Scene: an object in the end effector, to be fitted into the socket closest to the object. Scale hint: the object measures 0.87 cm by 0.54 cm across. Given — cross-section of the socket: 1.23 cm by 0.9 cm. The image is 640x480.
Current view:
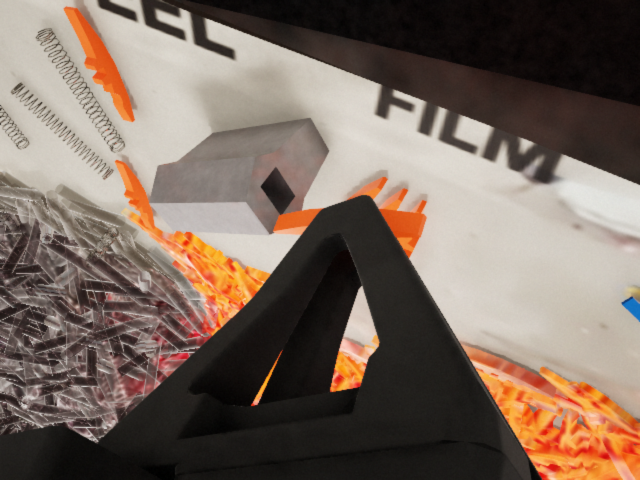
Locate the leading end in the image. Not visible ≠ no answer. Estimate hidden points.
[277, 224]
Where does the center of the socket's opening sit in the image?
[278, 191]
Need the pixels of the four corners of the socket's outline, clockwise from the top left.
[275, 166], [295, 196], [281, 216], [260, 186]
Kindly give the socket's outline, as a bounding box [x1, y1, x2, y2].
[260, 166, 295, 216]
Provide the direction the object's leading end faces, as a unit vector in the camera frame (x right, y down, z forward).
[-0.76, -0.03, 0.65]
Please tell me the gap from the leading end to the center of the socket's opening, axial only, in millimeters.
5.8
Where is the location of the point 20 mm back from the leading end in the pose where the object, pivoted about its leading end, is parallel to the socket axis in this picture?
[330, 225]
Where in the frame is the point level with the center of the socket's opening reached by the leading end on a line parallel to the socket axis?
[263, 223]
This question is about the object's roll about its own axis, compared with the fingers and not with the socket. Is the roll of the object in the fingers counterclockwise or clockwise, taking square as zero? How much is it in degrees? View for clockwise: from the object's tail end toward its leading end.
12° counterclockwise
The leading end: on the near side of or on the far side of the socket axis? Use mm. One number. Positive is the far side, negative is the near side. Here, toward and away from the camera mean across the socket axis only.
-6.3
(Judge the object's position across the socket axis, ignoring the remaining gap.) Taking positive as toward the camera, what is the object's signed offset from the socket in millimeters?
+6.3 mm
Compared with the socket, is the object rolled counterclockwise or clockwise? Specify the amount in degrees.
15° counterclockwise
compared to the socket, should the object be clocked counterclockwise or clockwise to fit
clockwise
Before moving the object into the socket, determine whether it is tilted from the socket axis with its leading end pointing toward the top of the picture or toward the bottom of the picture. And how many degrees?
0°
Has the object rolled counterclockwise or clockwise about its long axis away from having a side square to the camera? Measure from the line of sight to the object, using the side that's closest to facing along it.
clockwise
